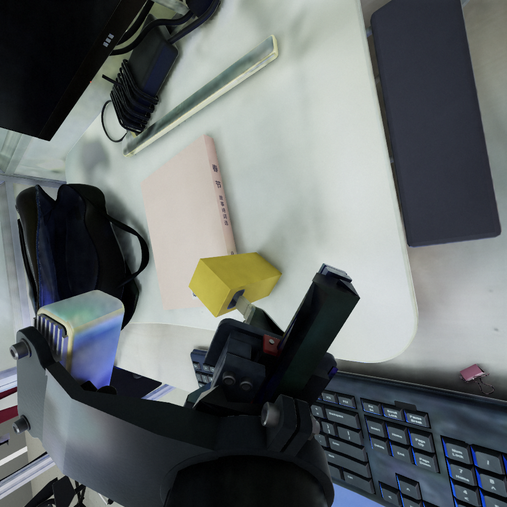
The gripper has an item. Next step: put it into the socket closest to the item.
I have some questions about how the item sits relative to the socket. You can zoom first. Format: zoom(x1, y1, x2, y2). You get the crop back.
zoom(190, 260, 290, 360)
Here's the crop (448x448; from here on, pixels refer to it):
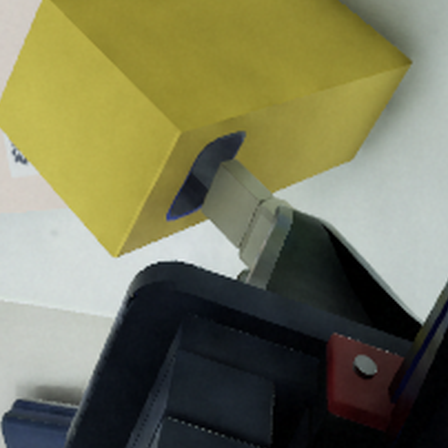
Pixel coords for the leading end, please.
[217, 184]
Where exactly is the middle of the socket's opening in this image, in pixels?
[206, 176]
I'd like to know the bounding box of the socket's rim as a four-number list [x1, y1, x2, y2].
[164, 131, 247, 221]
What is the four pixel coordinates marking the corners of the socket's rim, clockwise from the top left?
[205, 145], [247, 131], [207, 204], [164, 221]
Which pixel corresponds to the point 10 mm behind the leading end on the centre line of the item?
[250, 216]
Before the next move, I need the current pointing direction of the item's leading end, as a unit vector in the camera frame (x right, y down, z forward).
[-0.65, -0.50, 0.57]
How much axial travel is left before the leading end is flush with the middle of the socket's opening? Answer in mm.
2.9 mm
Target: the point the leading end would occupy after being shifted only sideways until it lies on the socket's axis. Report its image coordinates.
[215, 185]
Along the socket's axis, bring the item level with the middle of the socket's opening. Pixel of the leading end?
[208, 174]
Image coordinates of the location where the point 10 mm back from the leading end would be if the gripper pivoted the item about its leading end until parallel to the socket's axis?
[252, 219]
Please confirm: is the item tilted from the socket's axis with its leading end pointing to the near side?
No
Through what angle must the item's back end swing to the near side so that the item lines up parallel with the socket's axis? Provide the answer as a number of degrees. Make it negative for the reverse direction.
-8
